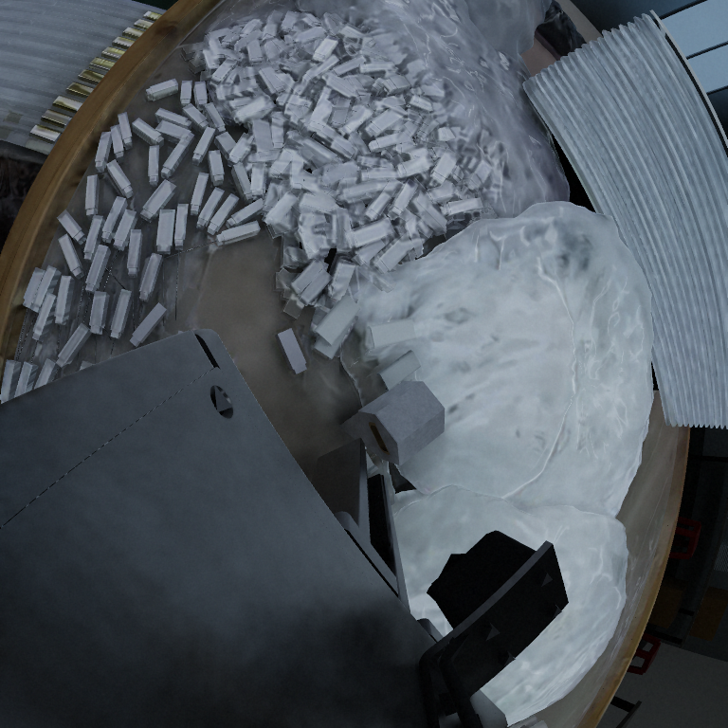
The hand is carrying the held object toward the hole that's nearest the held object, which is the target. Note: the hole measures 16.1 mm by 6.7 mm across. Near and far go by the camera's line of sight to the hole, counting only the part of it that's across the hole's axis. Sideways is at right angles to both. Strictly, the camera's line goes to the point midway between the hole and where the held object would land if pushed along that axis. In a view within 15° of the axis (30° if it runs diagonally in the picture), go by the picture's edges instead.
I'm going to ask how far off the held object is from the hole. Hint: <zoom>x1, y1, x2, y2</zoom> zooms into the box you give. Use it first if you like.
<zoom>330, 390, 430, 490</zoom>
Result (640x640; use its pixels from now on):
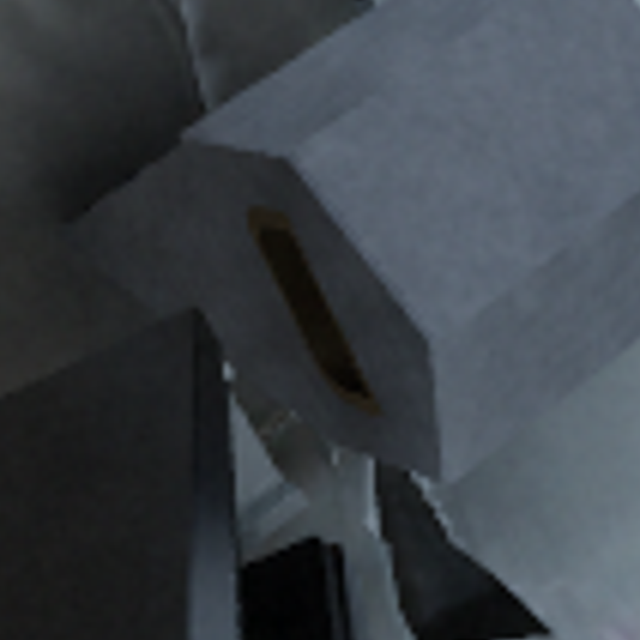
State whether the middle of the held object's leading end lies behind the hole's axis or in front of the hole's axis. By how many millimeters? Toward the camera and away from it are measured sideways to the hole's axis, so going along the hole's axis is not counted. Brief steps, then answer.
Leading end at [254, 427], hole at [309, 310]
Gap along the axis ≈ 11.3 mm
Pushed straight in, it lands at [364, 348]
Its miss has a component of 22.3 px toward the viewer
Scale that way ≈ 4.53 px/mm
Offset = 22.3 / 4.53 = 4.9 mm
Answer: 4.9 mm in front
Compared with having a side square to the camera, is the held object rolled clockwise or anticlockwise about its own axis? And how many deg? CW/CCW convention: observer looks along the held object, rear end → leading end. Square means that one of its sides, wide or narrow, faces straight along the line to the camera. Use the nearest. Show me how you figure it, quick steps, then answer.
Across its leading end, its midline runs from [211, 354] to [296, 497]
Square to the camera, that would run from [198, 354] to [310, 500]
So it's rolled about 26° clockwise
Answer: 26 deg clockwise
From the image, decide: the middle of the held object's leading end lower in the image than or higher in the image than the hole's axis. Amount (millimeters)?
5.1 mm lower
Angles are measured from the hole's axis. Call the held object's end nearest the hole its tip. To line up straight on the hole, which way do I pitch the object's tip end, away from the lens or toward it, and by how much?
Away from the lens, 4°
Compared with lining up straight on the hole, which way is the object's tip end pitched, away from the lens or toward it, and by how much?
Toward the lens, 4°
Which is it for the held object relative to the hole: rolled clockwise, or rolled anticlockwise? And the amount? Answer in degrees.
1 deg anticlockwise
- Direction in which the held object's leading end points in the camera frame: [0.78, -0.51, 0.37]
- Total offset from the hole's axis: 7.1 mm
